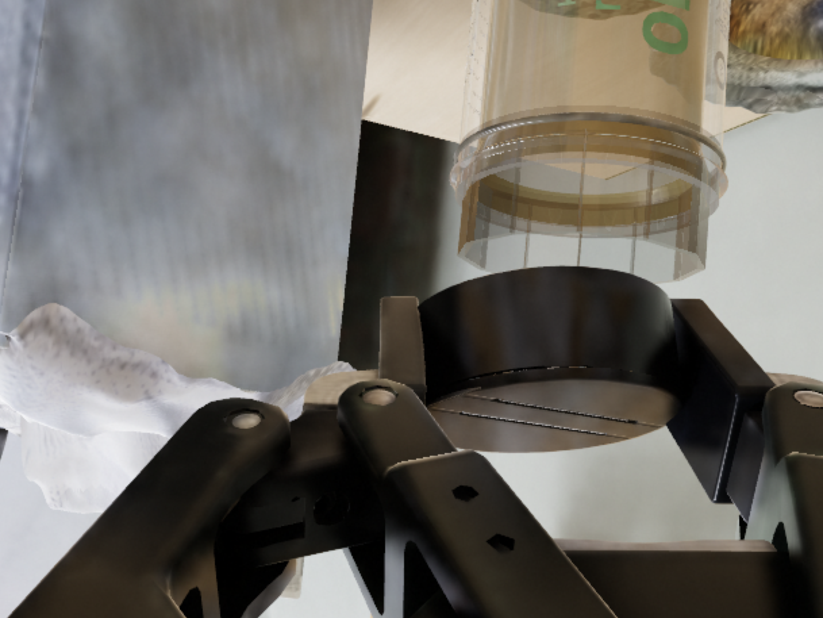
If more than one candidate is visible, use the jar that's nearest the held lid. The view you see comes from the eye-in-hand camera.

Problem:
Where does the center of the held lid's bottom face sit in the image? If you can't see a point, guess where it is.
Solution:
[535, 322]
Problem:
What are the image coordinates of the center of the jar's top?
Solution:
[577, 262]
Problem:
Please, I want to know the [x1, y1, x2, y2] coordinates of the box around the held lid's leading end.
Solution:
[406, 265, 671, 365]
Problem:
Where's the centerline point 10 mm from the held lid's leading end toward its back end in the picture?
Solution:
[539, 371]
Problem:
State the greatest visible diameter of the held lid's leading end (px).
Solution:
266
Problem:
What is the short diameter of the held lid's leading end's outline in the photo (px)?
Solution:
98
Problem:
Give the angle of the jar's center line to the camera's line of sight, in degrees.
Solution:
77
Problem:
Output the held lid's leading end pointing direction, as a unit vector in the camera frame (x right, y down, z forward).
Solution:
[-0.01, -0.93, 0.36]
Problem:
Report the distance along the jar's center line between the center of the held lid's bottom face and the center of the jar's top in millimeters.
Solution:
10.1 mm
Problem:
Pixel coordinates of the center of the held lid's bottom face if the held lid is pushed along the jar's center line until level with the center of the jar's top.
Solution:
[539, 271]
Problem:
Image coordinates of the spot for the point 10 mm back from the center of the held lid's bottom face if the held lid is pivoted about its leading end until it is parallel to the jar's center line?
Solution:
[530, 374]
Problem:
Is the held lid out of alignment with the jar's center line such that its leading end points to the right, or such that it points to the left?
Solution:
Left
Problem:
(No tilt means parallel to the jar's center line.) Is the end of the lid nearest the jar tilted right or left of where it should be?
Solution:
left
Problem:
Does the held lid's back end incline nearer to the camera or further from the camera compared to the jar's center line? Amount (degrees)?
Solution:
13° nearer
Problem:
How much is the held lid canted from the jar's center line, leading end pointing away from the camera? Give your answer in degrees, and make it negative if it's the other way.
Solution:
13
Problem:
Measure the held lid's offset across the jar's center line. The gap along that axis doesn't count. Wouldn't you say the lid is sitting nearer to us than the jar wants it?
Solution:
No
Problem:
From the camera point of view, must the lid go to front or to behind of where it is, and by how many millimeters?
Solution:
To front, 9.1 mm
